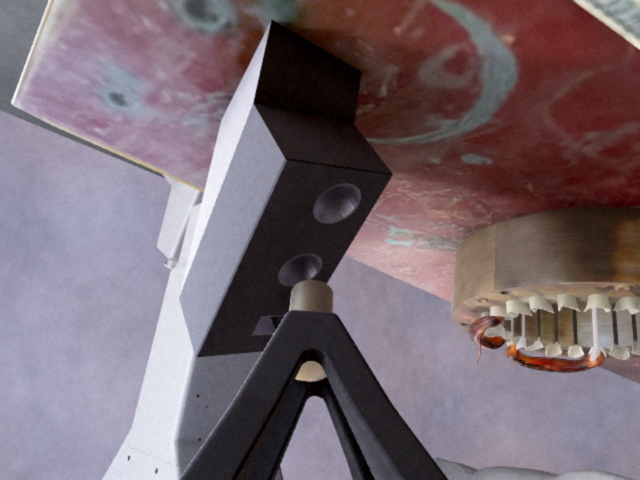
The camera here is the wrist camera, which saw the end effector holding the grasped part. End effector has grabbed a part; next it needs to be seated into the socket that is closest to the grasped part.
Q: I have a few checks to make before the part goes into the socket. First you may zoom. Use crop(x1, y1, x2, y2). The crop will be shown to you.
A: crop(230, 230, 410, 410)
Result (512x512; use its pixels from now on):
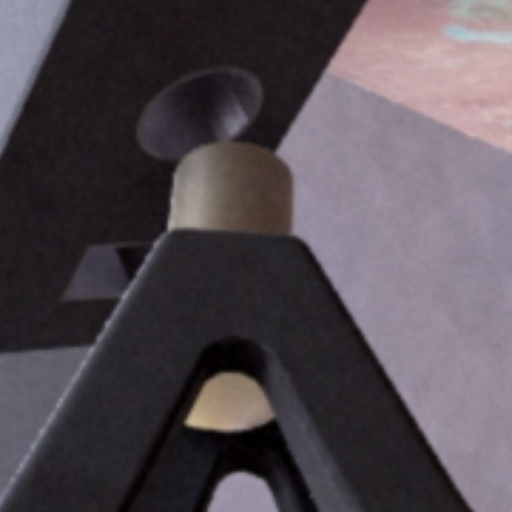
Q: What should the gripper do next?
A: Swing the part's tail end 24° to the right and 10° away from the viewer, pivoting on its leading end. Shift the part 2 mm away from the viewer. Then push it straight in.
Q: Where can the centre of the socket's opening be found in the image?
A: (200, 114)
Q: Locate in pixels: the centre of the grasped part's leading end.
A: (234, 180)
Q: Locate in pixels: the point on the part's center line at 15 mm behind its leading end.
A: (225, 293)
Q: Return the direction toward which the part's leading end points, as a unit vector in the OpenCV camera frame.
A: [0.05, -0.70, 0.71]
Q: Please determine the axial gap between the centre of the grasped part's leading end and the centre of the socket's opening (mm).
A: 12
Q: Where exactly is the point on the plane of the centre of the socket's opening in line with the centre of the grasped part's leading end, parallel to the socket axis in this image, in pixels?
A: (197, 104)
